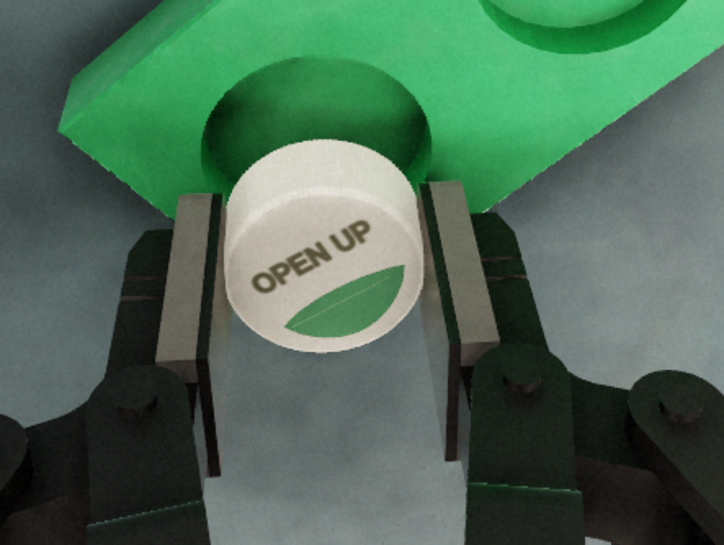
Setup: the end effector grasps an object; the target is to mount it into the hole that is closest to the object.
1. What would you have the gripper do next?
Swing the object's rear end 4 degrees away from the viewer, pivoting on its leading end. Move the object 11.3 mm toward the viewer. Then push it straight in.
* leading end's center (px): (322, 222)
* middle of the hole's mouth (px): (317, 154)
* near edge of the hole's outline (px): (312, 55)
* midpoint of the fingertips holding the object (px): (324, 259)
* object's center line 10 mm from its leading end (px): (324, 260)
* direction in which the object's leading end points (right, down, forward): [-0.08, -0.44, 0.89]
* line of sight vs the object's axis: 35 degrees
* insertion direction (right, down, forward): [-0.08, -0.51, 0.86]
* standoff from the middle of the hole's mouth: 3.1 mm
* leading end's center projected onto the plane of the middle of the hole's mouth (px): (321, 210)
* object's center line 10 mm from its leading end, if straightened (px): (324, 263)
